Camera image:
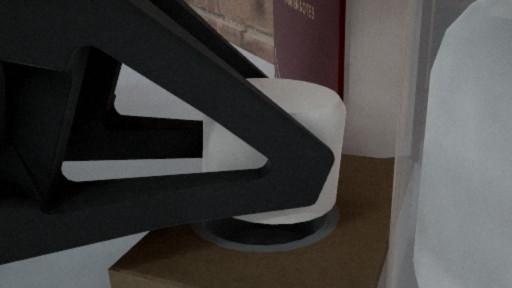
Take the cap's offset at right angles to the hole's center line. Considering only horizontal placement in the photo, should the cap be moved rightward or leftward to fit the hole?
It should be moved leftward.
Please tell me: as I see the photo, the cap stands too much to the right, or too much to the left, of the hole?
Too much to the right
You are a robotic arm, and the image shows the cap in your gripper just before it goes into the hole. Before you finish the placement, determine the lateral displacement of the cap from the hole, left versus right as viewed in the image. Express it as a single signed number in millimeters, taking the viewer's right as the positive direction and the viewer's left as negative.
+1.9 mm
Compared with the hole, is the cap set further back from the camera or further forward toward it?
Further forward
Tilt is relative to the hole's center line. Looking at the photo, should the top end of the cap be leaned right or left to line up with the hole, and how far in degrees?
Left, 4°
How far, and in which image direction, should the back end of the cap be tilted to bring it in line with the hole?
4° to the left
